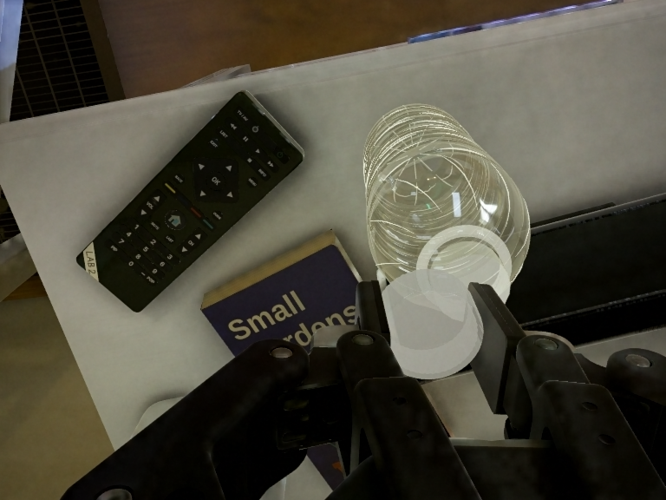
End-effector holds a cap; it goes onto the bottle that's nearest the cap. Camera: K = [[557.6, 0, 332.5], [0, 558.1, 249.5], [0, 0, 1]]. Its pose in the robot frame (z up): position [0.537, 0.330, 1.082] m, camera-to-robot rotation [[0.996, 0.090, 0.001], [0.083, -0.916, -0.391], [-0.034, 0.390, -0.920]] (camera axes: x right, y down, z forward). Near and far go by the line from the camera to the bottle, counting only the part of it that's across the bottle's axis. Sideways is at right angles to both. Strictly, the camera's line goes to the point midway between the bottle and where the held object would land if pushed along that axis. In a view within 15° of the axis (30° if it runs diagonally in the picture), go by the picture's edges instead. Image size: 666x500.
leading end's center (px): [424, 313]
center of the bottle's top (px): [472, 289]
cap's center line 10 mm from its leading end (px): [429, 331]
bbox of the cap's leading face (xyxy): [374, 268, 474, 354]
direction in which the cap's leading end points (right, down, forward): [0.00, -0.40, 0.92]
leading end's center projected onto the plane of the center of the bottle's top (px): [419, 292]
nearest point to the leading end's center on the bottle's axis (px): [481, 310]

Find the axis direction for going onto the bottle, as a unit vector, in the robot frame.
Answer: [0.00, 0.00, -1.00]

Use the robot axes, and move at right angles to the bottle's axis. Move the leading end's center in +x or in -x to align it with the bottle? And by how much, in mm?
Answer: +x, 16.3 mm

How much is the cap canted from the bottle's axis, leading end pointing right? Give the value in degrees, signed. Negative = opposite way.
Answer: -2

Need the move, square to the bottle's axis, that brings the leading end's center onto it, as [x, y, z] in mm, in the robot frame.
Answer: [16.3, 2.6, 0.0]

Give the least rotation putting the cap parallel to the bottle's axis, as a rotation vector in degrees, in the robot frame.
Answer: [0, -2, 0]
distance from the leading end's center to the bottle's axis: 16.5 mm
